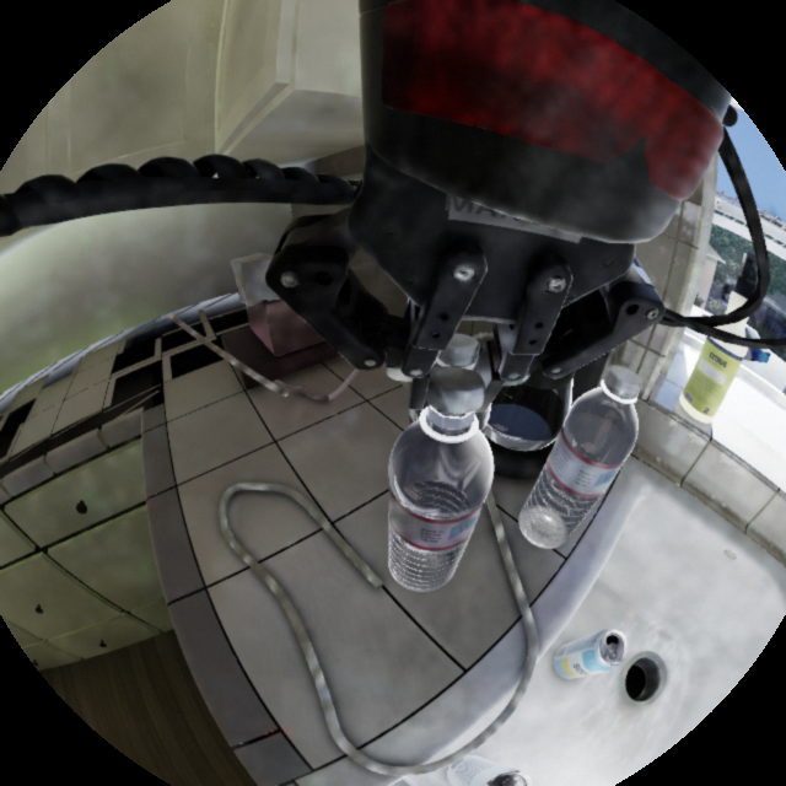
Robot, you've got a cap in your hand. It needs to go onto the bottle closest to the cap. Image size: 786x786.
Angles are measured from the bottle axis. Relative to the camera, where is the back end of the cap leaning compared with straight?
Away from the camera

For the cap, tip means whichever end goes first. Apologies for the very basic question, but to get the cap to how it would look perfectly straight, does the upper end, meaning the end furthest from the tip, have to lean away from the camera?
No
